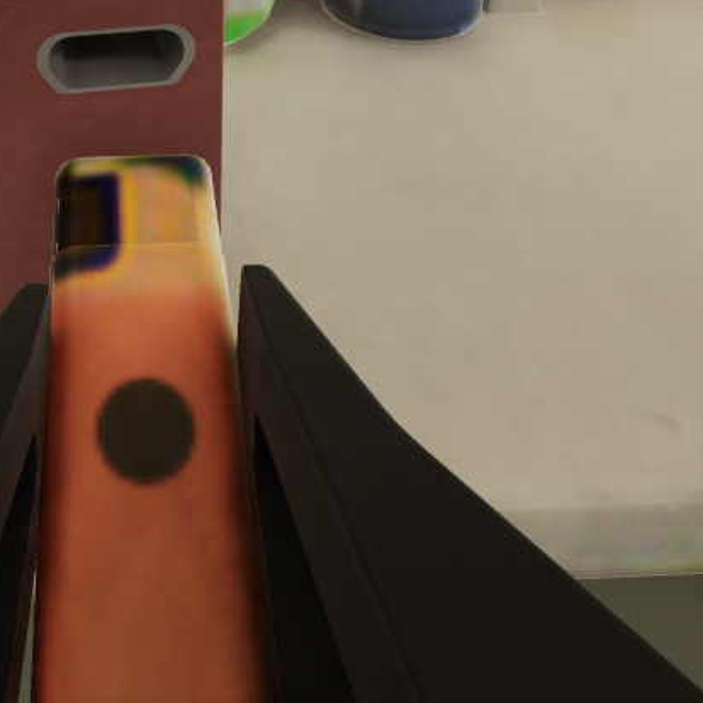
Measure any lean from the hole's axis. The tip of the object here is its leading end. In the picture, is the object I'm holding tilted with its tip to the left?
No

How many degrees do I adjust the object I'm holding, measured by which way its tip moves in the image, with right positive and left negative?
-6.7°

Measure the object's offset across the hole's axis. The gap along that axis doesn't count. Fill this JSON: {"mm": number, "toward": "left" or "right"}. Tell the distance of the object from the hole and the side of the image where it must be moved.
{"mm": 1, "toward": "right"}

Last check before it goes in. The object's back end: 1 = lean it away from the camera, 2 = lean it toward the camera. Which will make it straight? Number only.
2

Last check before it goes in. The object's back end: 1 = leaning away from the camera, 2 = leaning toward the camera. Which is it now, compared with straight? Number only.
1

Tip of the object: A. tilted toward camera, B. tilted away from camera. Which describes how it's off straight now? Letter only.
A

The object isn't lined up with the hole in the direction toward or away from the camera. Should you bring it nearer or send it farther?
Nearer
